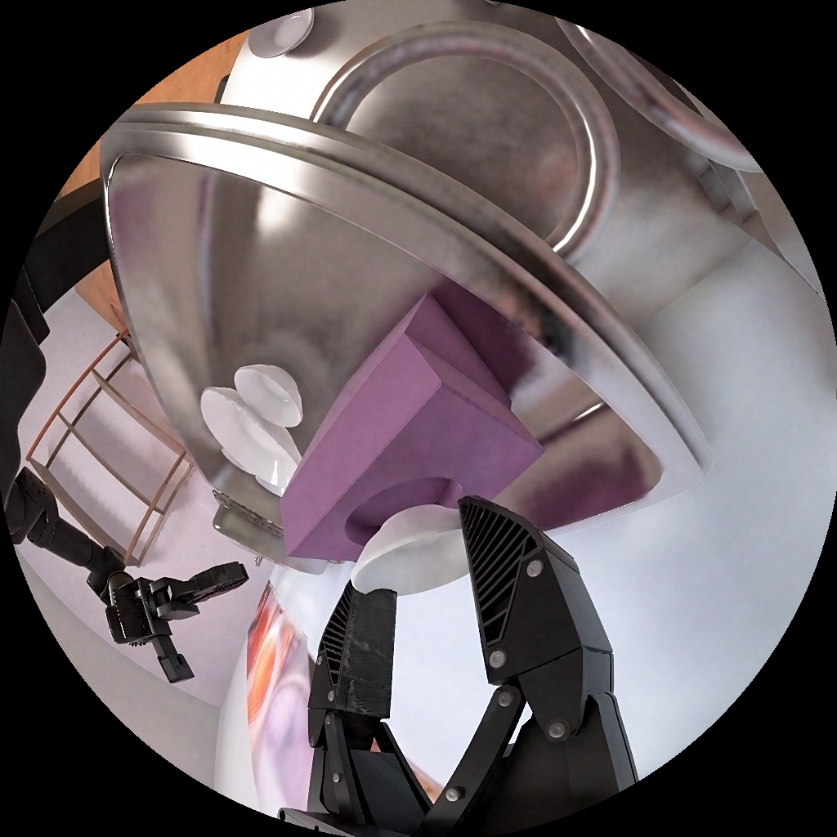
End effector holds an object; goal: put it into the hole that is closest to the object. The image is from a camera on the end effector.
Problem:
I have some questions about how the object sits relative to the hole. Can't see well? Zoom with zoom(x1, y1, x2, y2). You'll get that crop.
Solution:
zoom(340, 390, 550, 600)
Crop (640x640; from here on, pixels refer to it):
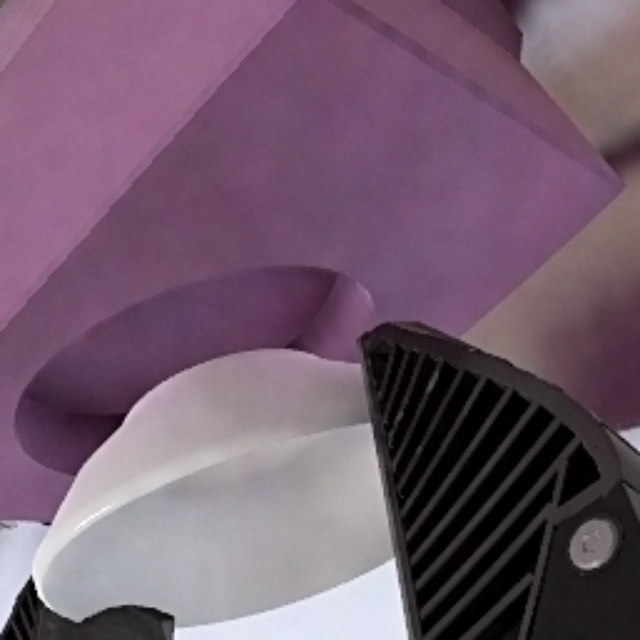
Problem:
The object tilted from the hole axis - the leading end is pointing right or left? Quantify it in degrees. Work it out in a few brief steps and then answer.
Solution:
Leading end at (230, 414)
20 mm back along its center line: (268, 522)
If it were straight, that would be at (277, 522)
The difference has a component of 8.3 px left
At about 6.69 px/mm, that's 8.3 / 6.69 = 1.2 mm
Its back end leans asin(1.2 / 20) = 3° that way, so its leading end points right
Final answer: 3° right
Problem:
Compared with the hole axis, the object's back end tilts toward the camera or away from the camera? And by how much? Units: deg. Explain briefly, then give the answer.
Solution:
Leading end at (230, 414)
20 mm back along its center line: (268, 522)
If it were straight, that would be at (277, 522)
The difference has a component of 2.4 px toward the camera
At about 1.89 px/mm, that's 2.4 / 1.89 = 1.3 mm
Its back end leans asin(1.3 / 20) = 4° that way, so its leading end points away from the camera
Final answer: 4° toward
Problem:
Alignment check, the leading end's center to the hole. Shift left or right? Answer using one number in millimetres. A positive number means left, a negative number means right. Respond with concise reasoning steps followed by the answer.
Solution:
Leading end at (230, 414), hole at (202, 387)
Gap along the axis ≈ 6.7 mm
Pushed straight in, it lands at (215, 380)
Its miss has a component of 15.4 px right
Scale that way ≈ 6.07 px/mm
Offset = 15.4 / 6.07 = 2.5 mm
Final answer: +2.5
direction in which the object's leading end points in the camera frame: [-0.29, -0.61, 0.74]
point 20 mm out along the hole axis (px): (245, 492)
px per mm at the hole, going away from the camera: 2.7
